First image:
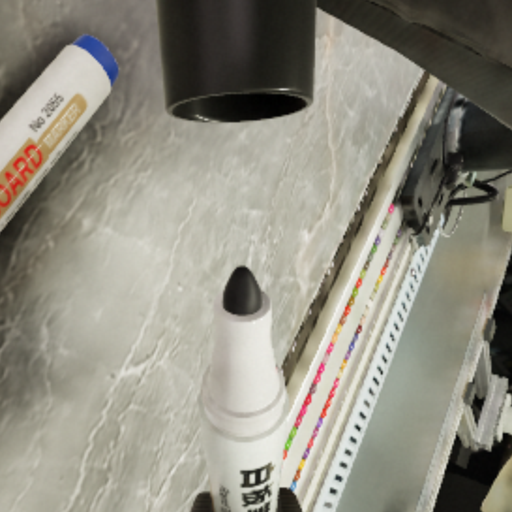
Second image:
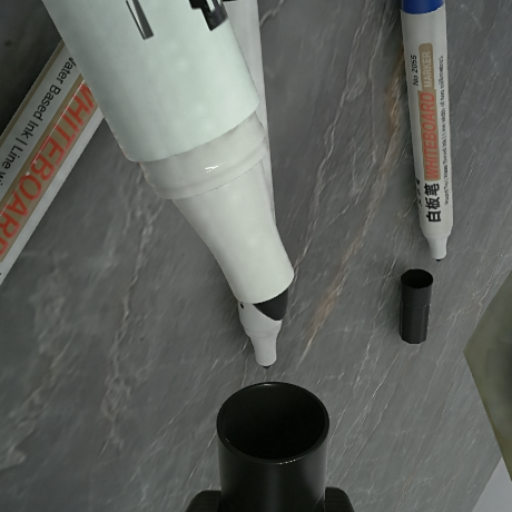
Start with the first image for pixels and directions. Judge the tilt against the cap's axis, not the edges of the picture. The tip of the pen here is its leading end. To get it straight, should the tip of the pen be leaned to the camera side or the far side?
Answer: Lean it 21° to the far side.
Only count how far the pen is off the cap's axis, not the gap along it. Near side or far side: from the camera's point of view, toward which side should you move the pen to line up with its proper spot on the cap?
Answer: Far side
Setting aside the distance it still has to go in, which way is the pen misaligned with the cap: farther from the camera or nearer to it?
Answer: Nearer
